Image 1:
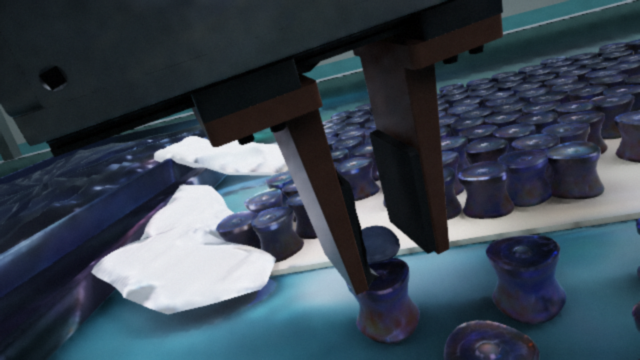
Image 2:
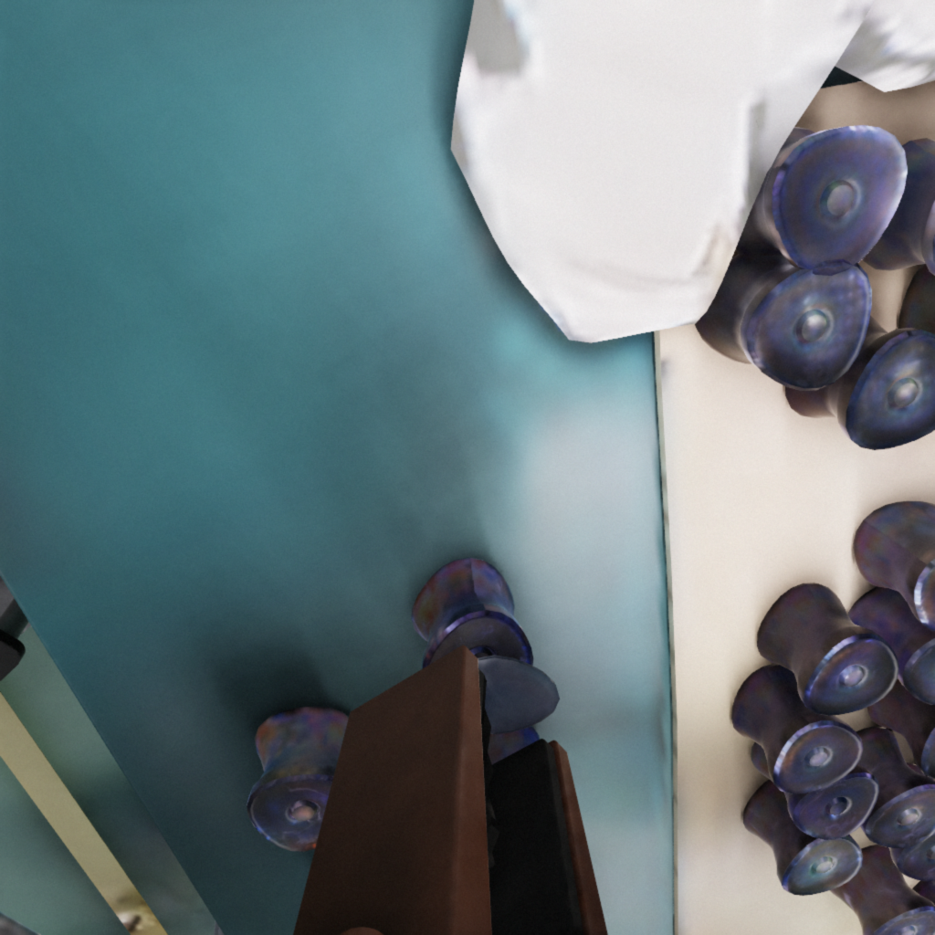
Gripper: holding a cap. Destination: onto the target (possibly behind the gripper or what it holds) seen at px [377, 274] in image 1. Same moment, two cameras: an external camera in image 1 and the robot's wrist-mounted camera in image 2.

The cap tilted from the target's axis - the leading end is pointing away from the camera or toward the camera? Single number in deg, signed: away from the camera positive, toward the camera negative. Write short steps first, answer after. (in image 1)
Leading end at (372, 246)
10 mm back along its center line: (367, 223)
If it were straight, that would be at (366, 220)
The difference has a component of 2.5 px toward the camera
At about 1.19 px/mm, that's 2.5 / 1.19 = 2.1 mm
Its back end leans asin(2.1 / 10) = 12° that way, so its leading end points away from the camera
Answer: 12

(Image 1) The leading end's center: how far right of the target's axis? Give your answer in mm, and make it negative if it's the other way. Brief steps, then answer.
Leading end at (372, 246), target at (377, 274)
Gap along the axis ≈ 9.8 mm
Pushed straight on, it lands at (378, 269)
Its miss has a component of 1.8 px right
Scale that way ≈ 2.8 px/mm
Offset = 1.8 / 2.8 = 0.6 mm
Answer: 0.6

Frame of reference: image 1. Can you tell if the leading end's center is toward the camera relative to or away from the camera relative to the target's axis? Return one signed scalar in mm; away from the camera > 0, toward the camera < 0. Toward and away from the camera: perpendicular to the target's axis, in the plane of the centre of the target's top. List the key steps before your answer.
Image 1: leading end at (372, 246), target at (377, 274)
Image 2: leading end at (503, 693), target at (479, 662)
Let g be the gap along the axis, d the offset away from image 1's camera, and s the offset to the right in image 1
s ≈ 0.6 mm
In image 1 it looks 9.9 mm out along the axis: 0.86 g + 0.51 d = 9.9
In image 2 it looks 2.8 mm across the axis (right is positive): 1.0 d + 0.09 s = 2.8
Solving: g = 9.9 mm, d = 2.7 mm
Answer: 2.7
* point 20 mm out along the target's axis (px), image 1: (364, 223)
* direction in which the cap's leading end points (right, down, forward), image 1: [0.22, 0.84, 0.50]
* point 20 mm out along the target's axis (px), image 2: (499, 736)
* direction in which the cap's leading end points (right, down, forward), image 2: [0.03, -0.49, 0.87]
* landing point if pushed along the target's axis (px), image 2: (493, 660)
